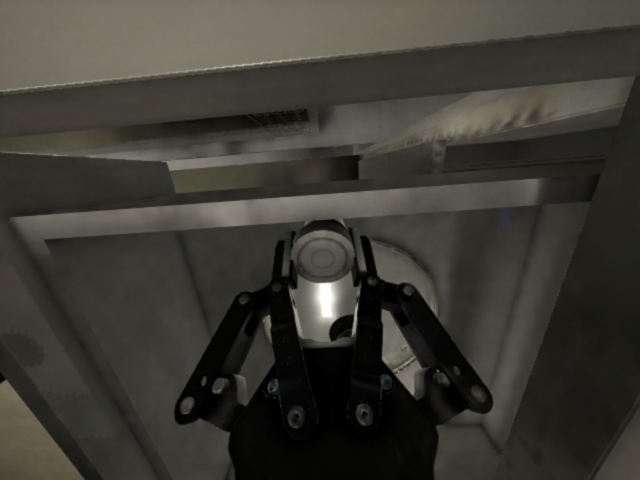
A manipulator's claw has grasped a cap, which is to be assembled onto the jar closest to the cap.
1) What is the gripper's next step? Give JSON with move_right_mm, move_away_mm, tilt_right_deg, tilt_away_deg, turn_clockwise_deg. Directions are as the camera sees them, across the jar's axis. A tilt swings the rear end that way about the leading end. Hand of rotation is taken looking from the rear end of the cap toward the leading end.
{"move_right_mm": 2.1, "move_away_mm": 5.7, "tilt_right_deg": 0, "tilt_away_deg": -12, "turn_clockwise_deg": 0}

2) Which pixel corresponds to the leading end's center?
[322, 248]

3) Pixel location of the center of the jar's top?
[325, 242]

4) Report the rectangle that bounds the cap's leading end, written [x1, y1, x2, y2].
[292, 220, 352, 271]

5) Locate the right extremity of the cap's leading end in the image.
[352, 247]

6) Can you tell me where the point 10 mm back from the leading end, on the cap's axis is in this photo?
[322, 256]

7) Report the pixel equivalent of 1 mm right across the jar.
1.2

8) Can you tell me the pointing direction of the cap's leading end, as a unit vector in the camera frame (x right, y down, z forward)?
[0.00, -0.51, 0.86]

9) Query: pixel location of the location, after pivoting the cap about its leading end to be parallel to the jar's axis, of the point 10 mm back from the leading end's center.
[322, 253]

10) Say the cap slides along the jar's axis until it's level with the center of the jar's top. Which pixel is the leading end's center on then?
[322, 235]

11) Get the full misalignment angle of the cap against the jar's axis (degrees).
12 degrees
